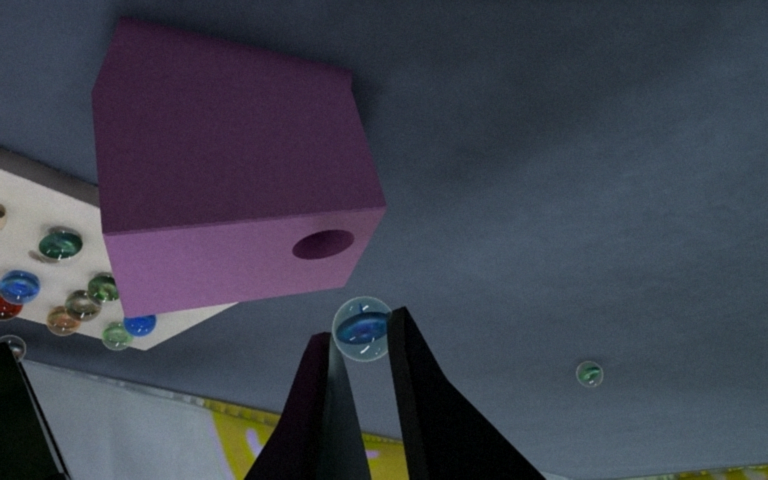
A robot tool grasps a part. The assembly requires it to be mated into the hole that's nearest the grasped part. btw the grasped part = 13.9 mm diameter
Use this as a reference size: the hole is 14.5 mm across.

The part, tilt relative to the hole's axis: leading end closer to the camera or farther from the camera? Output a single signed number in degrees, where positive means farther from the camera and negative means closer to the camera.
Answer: 16
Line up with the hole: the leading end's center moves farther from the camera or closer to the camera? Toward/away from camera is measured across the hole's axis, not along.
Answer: Closer
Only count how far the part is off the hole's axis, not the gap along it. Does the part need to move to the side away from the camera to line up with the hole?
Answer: No
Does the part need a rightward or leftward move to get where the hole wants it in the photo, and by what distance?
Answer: Leftward, 4.2 mm
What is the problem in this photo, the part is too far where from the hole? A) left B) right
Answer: B
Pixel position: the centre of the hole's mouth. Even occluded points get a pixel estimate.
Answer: (323,245)
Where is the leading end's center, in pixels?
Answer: (357,302)
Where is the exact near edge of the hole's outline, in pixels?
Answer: (319,231)
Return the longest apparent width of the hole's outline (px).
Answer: 64 px
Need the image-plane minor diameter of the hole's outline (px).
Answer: 27 px
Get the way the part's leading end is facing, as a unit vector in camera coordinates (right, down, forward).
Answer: [-0.24, -0.74, 0.63]
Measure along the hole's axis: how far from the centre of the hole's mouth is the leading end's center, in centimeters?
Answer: 1.45 cm
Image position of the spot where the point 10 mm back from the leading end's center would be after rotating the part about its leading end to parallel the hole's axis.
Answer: (369,345)
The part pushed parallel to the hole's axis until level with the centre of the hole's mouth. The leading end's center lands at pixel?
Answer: (342,245)
